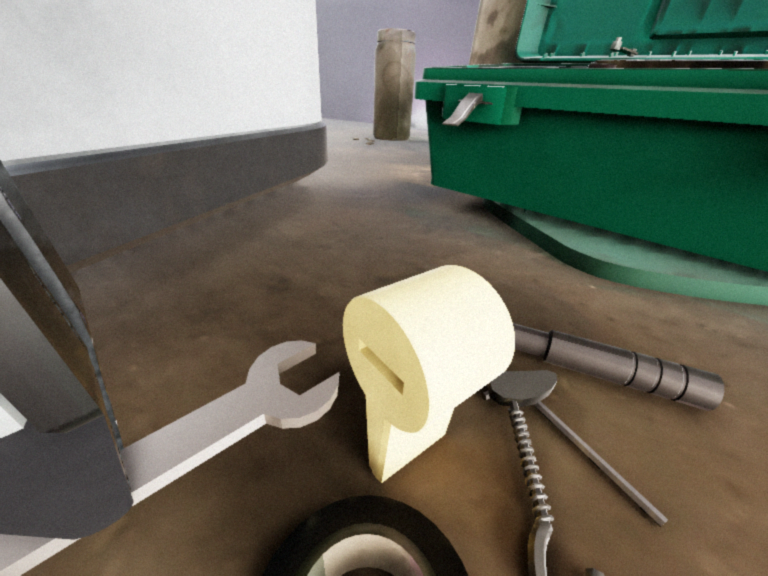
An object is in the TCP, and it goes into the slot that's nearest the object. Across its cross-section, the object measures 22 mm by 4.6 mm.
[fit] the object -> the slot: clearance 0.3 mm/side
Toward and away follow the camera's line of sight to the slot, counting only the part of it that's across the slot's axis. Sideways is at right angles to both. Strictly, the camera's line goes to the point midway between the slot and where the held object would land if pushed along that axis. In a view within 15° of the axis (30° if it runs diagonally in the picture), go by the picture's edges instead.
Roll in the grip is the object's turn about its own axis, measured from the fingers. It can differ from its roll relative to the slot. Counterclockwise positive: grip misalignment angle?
-10.2°
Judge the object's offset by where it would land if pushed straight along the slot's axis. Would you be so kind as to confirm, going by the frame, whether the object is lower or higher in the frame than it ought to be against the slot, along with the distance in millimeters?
Higher, 7.1 mm
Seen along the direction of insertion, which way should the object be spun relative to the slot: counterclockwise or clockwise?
It should be spun counterclockwise.
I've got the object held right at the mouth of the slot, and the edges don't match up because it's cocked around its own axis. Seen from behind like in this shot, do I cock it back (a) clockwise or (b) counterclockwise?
b
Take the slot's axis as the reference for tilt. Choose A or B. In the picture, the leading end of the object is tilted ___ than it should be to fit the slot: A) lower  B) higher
B
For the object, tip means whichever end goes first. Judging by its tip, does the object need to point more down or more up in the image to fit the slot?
down
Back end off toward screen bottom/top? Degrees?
Toward screen bottom, 5.2°
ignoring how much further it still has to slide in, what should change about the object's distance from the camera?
make it farther
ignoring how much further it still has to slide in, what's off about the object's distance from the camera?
it's too close
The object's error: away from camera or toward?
Toward the camera.
